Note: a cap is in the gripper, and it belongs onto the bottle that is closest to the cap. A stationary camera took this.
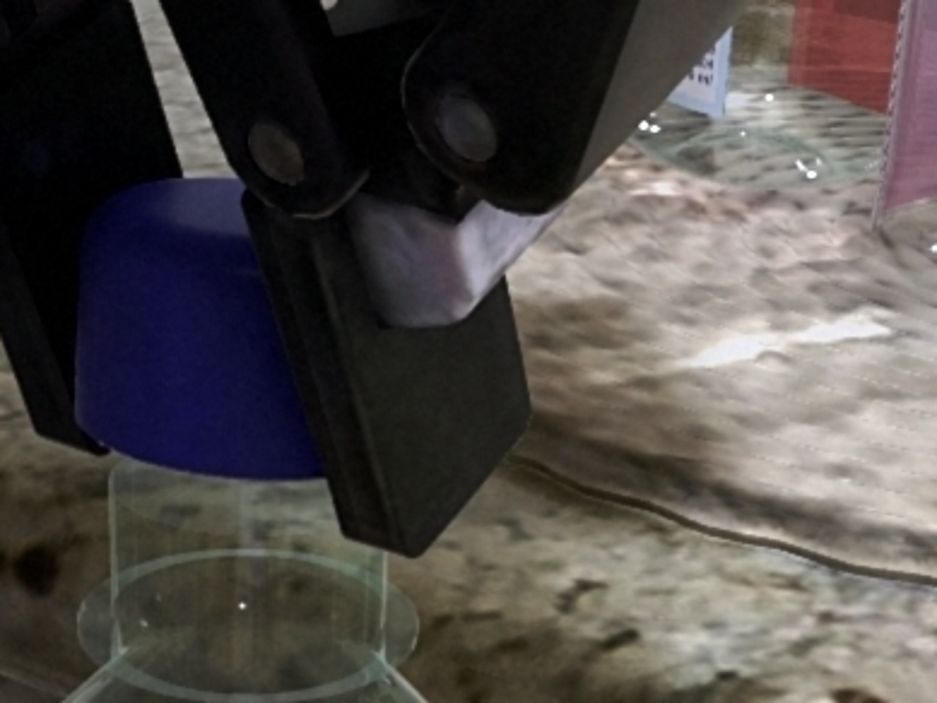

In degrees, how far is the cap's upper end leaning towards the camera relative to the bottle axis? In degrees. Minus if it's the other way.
-3

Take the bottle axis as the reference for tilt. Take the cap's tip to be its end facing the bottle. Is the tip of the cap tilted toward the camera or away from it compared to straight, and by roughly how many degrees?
Toward the camera, 3°

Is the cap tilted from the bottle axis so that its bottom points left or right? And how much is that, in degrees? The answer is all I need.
2° left

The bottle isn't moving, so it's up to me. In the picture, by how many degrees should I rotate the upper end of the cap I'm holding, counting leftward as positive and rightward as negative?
2°

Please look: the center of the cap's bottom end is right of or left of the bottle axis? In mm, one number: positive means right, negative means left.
0.1
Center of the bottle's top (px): (250, 481)
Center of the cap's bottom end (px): (252, 424)
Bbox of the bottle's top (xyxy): [109, 432, 389, 536]
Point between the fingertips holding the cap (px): (285, 439)
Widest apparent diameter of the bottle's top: 280 px
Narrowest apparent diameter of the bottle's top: 104 px
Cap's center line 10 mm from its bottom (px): (257, 318)
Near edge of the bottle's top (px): (250, 536)
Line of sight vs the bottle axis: 68°

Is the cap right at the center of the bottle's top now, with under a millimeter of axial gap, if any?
No
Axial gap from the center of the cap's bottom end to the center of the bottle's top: 5.4 mm
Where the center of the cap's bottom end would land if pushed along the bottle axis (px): (251, 480)
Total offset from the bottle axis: 0.3 mm
